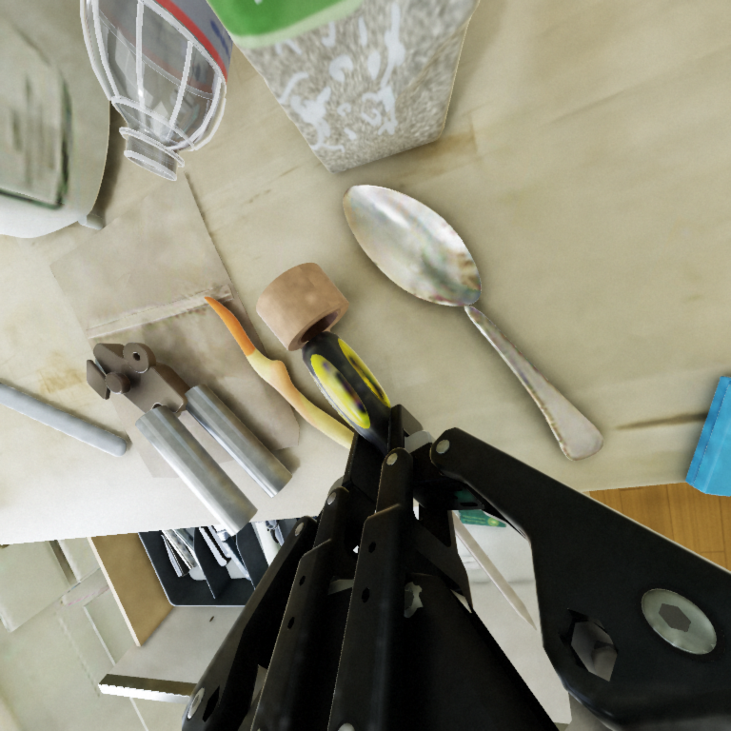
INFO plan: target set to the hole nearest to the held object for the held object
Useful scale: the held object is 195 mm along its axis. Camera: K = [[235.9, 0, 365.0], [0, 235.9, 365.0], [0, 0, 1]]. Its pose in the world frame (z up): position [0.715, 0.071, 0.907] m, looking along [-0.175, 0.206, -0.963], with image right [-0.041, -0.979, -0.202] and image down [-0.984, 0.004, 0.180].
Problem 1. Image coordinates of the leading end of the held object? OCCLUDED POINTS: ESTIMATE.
[314, 339]
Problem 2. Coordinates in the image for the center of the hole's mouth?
[319, 327]
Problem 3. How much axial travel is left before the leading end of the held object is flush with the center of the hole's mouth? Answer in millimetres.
2.7 mm
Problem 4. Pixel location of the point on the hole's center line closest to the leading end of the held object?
[322, 331]
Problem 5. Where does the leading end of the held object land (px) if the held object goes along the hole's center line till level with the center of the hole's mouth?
[311, 335]
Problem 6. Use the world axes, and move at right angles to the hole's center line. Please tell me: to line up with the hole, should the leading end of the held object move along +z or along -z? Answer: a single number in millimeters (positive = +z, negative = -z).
0.5
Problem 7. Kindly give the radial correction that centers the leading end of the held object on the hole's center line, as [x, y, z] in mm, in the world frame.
[4.3, -5.6, 0.5]
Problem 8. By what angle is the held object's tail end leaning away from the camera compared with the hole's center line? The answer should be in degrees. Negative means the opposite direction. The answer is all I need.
-2
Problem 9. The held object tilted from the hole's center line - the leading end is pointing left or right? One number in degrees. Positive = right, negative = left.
1
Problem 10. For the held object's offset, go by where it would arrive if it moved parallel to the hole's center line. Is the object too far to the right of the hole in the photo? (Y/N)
N
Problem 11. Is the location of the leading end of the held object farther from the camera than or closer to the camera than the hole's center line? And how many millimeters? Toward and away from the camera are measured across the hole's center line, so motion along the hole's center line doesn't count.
Unclear from this view: probably between 1.0 mm farther and 11.0 mm farther. I'd look again from closer, or from another side.
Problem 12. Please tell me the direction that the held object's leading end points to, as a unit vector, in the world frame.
[0.80, 0.60, -0.04]
